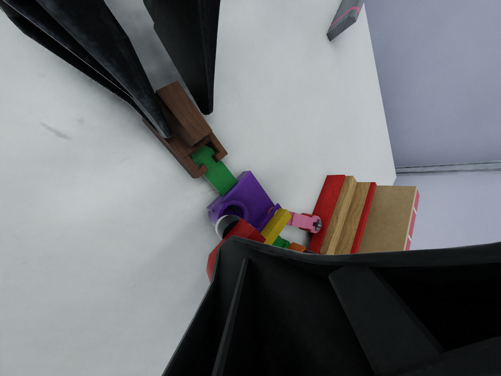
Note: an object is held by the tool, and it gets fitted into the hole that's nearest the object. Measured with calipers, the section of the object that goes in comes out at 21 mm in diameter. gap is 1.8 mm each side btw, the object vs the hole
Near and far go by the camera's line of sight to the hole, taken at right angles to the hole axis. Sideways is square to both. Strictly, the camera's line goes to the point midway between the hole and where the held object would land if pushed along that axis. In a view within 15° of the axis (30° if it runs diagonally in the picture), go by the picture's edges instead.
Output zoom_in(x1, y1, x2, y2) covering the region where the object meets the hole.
zoom_in(190, 170, 290, 270)
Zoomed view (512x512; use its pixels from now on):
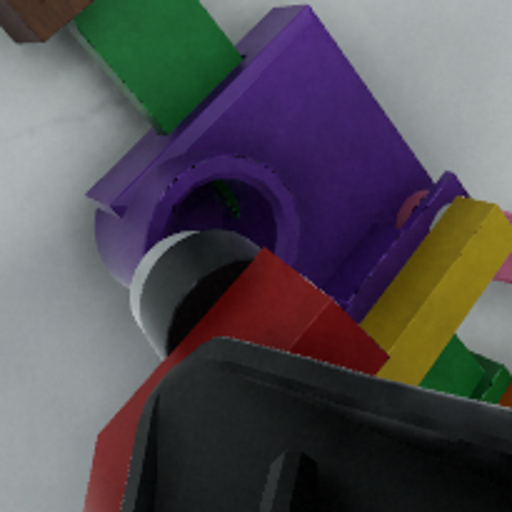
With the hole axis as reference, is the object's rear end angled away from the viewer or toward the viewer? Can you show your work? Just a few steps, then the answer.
Leading end at [184, 283]
20 mm back along its center line: [221, 326]
If it were straight, that would be at [235, 312]
The difference has a component of 6.2 px toward the viewer
At about 5.19 px/mm, that's 6.2 / 5.19 = 1.2 mm
Its rear end leans asin(1.2 / 20) = 3° that way, so its leading end points away from the viewer
Final answer: Toward
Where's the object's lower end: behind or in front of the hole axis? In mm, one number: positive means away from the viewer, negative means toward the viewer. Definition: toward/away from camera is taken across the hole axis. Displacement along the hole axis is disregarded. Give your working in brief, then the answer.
Leading end at [184, 283], hole at [226, 243]
Gap along the axis ≈ 3.6 mm
Pushed straight in, it lands at [176, 279]
Its miss has a component of 29.7 px toward the viewer
Scale that way ≈ 4.57 px/mm
Offset = 29.7 / 4.57 = 6.5 mm
Final answer: -6.5
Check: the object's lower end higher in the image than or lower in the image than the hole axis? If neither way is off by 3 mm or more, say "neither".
Lower
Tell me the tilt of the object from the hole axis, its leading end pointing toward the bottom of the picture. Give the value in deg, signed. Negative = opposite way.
-8
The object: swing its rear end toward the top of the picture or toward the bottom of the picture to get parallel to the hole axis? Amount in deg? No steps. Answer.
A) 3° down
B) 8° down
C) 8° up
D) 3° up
C
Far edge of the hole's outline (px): [277, 268]
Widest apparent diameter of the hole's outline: 140 px
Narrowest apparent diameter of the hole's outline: 117 px
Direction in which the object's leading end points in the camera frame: [-0.44, -0.13, 0.89]
